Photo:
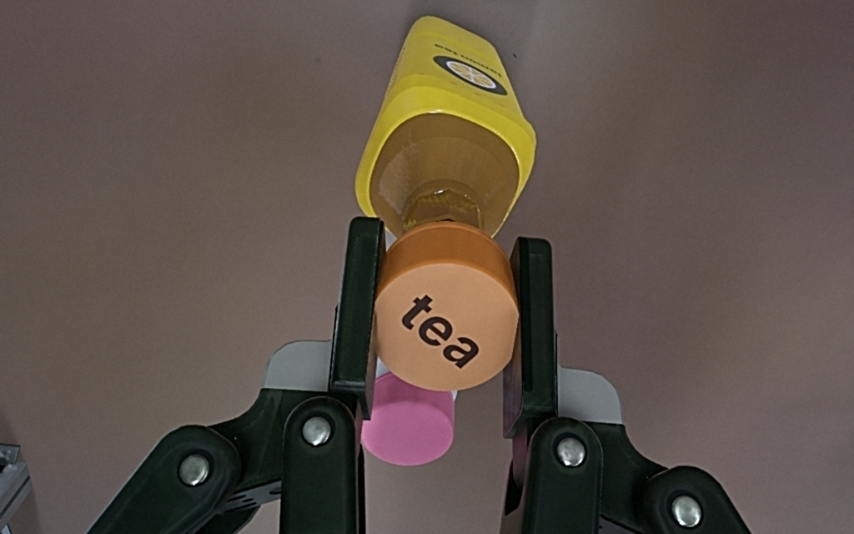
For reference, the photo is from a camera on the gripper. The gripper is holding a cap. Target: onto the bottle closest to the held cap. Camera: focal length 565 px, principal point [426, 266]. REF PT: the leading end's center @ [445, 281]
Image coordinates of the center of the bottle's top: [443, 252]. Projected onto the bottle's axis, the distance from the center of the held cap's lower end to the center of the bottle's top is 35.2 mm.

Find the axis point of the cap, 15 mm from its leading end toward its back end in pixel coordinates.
[444, 316]

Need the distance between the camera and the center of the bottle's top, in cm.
16.8 cm

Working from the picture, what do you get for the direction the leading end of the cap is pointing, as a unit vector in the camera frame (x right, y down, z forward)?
[0.04, -0.45, 0.89]

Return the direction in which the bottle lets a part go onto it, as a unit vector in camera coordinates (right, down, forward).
[0.02, -0.53, 0.85]

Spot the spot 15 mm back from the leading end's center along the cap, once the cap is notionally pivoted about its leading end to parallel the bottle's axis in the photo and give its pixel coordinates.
[445, 321]

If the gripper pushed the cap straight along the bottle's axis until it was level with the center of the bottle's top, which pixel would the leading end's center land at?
[444, 213]

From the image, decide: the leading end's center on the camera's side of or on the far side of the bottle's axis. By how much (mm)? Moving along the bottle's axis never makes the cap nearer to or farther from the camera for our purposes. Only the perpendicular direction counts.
13.0 mm to the camera's side

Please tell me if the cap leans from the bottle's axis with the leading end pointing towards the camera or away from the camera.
away
